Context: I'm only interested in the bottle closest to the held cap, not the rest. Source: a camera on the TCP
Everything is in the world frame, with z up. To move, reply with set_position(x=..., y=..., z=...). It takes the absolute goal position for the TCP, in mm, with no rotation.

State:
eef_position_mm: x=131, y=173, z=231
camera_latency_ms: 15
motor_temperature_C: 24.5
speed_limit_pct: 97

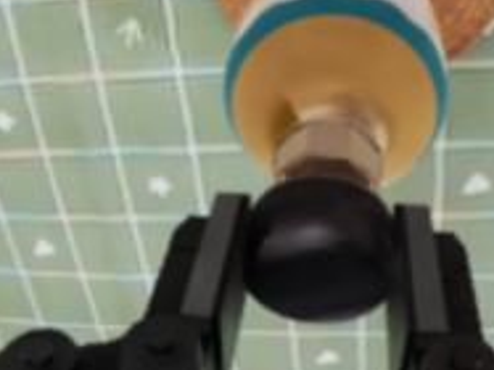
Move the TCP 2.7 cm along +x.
set_position(x=158, y=173, z=231)
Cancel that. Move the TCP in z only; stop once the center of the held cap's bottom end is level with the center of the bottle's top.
set_position(x=131, y=173, z=223)
